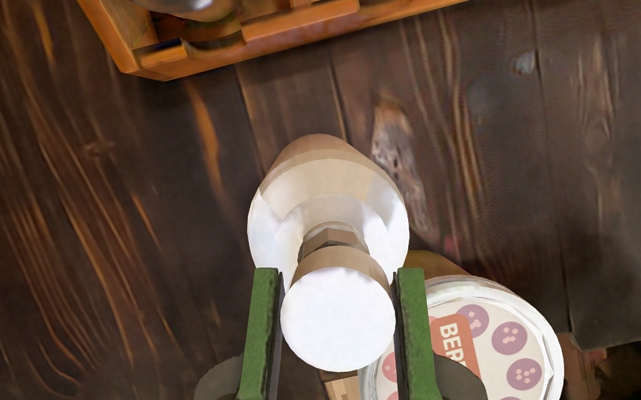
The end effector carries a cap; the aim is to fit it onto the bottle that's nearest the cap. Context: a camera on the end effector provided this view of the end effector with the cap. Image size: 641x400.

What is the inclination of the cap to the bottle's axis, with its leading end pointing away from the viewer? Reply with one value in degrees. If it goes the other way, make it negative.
-1
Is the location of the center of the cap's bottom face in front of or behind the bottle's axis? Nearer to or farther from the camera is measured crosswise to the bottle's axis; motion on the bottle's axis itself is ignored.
behind
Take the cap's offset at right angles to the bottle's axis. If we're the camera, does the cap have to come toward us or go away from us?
toward us
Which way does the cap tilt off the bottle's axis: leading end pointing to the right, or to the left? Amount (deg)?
right, 6 degrees
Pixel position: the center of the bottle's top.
(336, 276)
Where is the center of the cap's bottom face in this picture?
(339, 293)
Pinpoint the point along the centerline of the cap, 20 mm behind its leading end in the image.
(337, 323)
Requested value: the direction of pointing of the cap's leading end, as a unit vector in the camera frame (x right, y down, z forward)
[0.08, -0.22, 0.97]
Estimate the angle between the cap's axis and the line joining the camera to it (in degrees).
25 degrees
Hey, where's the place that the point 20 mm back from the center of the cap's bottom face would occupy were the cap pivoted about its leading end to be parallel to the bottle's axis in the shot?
(344, 321)
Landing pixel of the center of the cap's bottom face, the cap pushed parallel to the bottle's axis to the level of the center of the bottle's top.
(336, 278)
